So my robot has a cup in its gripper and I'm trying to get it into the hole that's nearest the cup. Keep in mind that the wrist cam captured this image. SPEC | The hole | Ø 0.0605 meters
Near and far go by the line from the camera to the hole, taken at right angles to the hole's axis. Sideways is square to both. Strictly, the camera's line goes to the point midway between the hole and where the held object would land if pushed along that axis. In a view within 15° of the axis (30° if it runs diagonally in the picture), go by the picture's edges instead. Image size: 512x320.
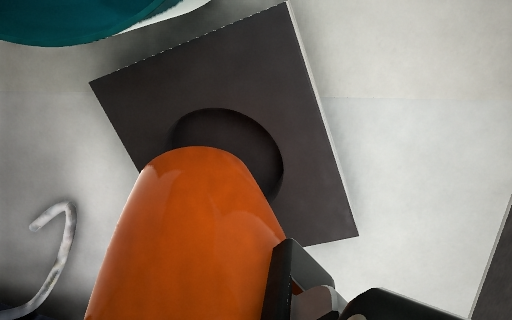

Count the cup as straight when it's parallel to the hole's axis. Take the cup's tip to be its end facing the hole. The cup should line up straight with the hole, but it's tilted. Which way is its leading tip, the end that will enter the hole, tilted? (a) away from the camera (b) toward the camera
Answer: b

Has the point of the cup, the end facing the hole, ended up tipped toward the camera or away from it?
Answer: Toward the camera

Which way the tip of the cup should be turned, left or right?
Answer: It should be turned to the right.

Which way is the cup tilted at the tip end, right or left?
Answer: Left

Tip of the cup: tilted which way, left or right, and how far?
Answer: 24° to the left

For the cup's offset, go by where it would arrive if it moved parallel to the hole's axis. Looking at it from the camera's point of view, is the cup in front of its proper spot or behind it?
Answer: behind

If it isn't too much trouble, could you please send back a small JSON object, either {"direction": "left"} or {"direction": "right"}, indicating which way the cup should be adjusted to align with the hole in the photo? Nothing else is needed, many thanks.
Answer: {"direction": "right"}

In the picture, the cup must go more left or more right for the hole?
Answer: More right

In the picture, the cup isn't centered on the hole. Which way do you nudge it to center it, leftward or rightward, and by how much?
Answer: Rightward, 6.1 mm
